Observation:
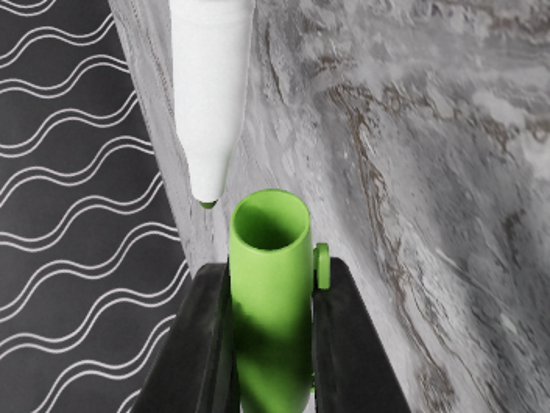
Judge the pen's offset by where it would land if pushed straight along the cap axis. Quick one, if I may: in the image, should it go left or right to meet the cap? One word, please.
right
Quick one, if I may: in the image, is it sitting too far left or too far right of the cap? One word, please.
left
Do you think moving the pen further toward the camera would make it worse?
Yes
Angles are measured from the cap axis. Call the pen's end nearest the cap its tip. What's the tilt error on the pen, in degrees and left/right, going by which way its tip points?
5° left
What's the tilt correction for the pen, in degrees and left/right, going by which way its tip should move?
5° right
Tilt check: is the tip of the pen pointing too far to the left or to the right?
left
